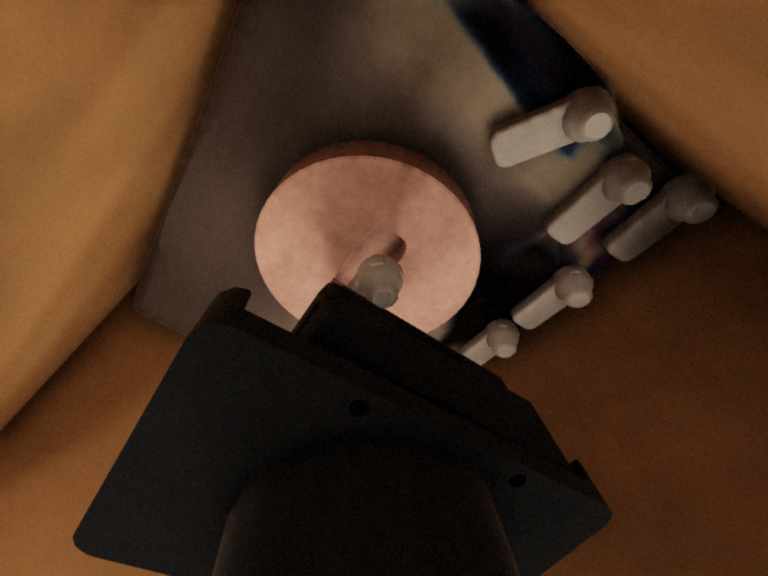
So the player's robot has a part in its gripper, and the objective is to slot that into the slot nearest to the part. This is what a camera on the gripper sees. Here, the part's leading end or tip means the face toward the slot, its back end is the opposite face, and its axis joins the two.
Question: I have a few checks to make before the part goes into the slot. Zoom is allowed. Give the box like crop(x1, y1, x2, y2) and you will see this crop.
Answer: crop(300, 160, 490, 350)
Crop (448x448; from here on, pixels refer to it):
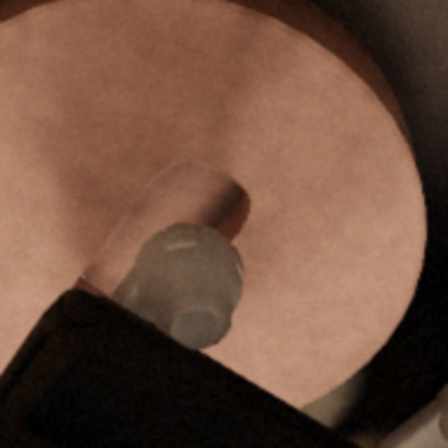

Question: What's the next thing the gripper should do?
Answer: Swing the part's back end 10° left, pivoting on its leading end. Then guide it straight in.
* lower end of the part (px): x=144, y=311
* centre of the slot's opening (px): x=156, y=253
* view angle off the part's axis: 40°
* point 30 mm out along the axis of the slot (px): x=139, y=349
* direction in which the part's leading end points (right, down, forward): [-0.11, -0.64, 0.76]

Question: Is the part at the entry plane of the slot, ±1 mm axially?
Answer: no
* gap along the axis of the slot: 19.2 mm
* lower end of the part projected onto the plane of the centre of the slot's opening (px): x=155, y=253
